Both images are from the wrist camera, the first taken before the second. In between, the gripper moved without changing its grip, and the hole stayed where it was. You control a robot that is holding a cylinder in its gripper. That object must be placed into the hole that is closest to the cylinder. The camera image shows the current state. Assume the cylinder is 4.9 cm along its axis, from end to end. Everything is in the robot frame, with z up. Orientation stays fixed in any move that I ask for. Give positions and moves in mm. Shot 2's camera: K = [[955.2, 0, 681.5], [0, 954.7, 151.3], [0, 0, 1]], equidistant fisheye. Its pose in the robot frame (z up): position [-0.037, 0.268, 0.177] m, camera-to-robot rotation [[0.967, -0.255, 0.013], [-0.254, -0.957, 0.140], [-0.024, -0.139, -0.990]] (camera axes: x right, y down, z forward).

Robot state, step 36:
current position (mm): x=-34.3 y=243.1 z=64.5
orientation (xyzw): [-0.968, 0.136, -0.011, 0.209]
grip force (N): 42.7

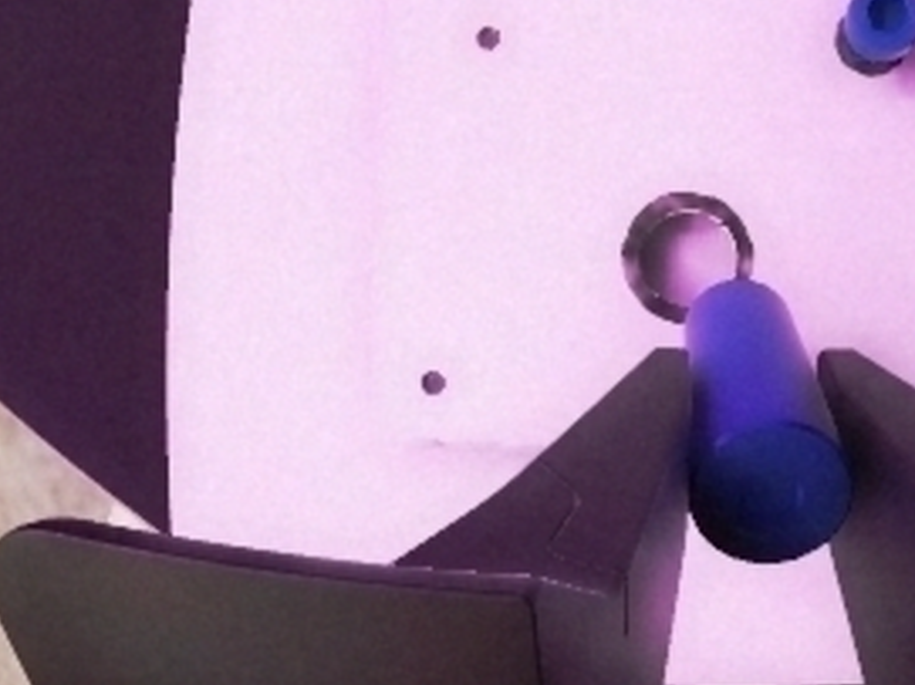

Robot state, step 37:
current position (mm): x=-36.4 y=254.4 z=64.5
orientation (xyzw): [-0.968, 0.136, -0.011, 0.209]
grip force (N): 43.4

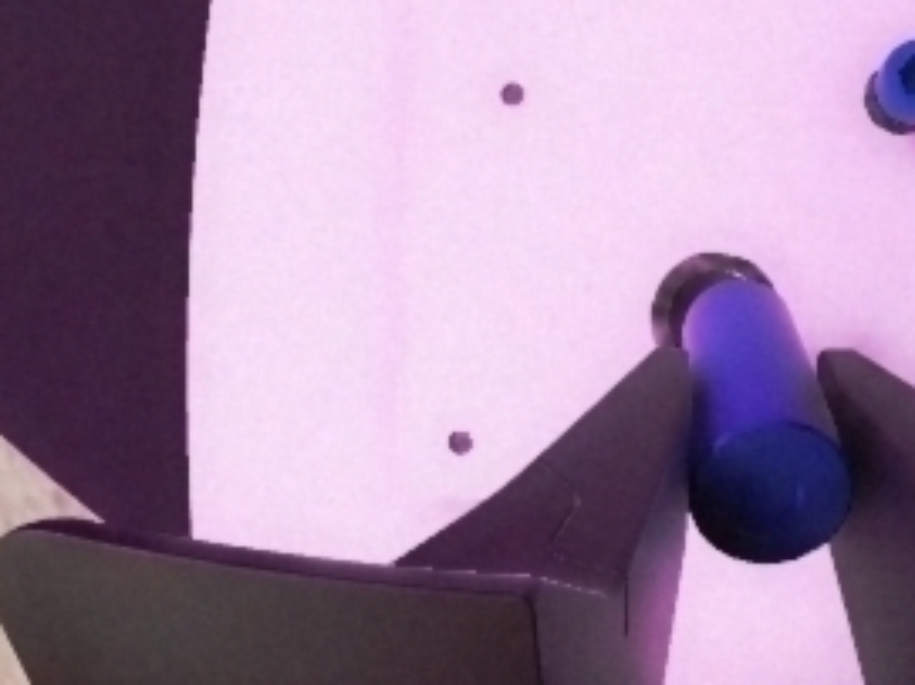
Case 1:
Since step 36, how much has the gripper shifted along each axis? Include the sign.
x=-2.1 y=11.3 z=0.0
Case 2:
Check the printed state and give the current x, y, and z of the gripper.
x=-36.4 y=254.4 z=64.5
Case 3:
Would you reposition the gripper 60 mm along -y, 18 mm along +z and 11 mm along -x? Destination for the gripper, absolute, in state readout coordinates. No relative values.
x=-47.4 y=194.4 z=82.5
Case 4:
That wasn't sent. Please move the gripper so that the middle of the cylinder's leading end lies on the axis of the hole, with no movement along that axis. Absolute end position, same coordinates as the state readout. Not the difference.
x=-38.8 y=255.8 z=64.5
